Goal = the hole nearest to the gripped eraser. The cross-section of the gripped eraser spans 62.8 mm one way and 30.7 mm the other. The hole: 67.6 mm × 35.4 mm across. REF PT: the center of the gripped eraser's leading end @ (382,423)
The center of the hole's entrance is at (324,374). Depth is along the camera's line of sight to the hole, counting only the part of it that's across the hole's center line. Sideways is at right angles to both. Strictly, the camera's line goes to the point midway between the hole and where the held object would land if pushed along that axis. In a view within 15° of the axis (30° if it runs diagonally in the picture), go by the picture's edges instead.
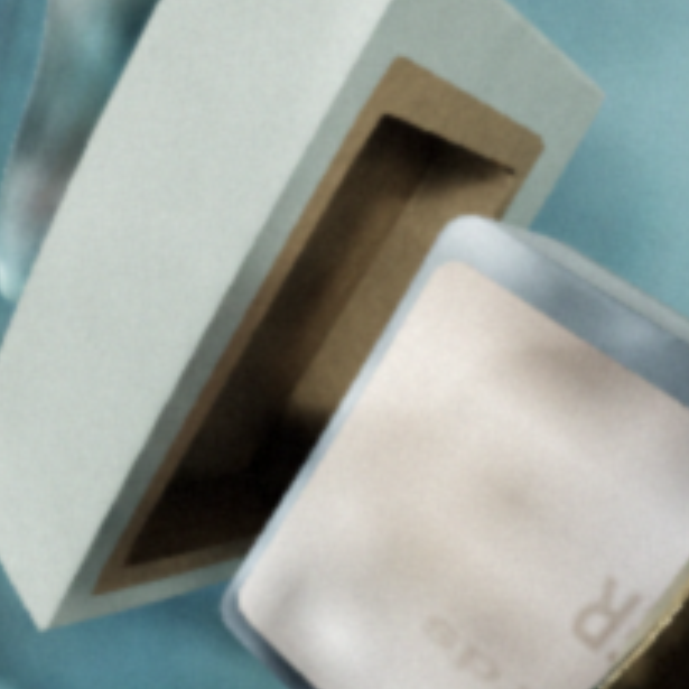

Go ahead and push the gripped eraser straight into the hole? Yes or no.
No. Swing the gripped eraser's tail end 4° left, pivoting on its leading end. Shift the gripped eraser 7 mm to the near side. Then slide it straight in.

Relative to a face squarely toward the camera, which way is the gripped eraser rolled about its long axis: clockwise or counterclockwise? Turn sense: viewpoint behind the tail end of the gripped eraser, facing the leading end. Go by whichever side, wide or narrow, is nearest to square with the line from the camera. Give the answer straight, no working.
counterclockwise

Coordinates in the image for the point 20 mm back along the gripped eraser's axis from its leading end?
(501,517)

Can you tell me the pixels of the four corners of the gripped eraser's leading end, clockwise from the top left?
(450,207), (539,234), (338,555), (211,606)

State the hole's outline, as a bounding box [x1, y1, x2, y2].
[118, 110, 520, 569]

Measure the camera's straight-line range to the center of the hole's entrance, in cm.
9.6 cm

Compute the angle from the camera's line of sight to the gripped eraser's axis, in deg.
70

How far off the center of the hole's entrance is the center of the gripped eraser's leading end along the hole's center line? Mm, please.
8 mm

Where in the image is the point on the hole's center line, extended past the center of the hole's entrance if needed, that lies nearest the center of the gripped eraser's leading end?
(364,413)

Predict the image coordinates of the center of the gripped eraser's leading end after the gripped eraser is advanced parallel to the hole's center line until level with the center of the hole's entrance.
(343,386)

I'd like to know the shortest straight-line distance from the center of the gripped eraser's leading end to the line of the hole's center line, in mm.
7
